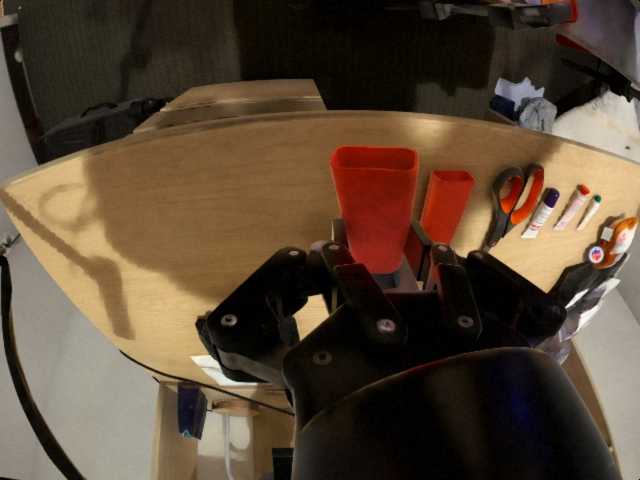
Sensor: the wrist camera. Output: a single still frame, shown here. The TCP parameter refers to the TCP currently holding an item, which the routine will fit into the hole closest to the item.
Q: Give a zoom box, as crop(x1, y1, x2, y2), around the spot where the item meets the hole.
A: crop(250, 100, 500, 350)
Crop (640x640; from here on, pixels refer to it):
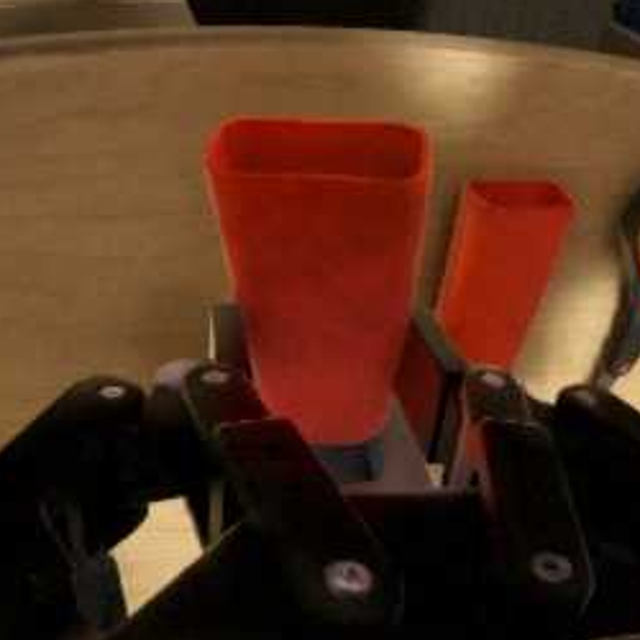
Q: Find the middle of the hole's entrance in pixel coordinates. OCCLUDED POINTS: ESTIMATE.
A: (320, 458)
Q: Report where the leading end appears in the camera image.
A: (327, 424)
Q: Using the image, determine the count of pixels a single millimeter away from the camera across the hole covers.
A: 3.0
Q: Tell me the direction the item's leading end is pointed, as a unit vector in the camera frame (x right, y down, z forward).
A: [0.18, 0.57, 0.80]
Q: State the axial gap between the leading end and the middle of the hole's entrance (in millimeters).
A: 3 mm
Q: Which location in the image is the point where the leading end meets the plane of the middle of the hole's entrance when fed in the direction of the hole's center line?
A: (326, 429)
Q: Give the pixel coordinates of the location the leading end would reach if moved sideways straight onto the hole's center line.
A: (321, 454)
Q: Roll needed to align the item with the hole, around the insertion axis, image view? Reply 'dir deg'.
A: ccw 20
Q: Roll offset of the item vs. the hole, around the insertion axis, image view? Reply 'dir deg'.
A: cw 20
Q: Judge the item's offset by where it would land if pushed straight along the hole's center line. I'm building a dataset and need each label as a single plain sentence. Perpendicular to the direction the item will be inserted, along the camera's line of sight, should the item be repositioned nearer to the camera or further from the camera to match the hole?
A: It should be repositioned nearer to the camera.
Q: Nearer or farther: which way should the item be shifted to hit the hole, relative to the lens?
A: Nearer
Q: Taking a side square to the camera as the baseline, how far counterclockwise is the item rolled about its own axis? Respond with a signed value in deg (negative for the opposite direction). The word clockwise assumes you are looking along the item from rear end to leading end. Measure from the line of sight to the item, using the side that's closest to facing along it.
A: -7
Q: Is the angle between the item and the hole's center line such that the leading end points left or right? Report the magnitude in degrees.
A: right, 6 degrees
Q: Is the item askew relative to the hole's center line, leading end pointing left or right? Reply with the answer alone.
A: right
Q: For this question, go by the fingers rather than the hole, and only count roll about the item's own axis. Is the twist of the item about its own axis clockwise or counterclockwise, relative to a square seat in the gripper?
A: clockwise
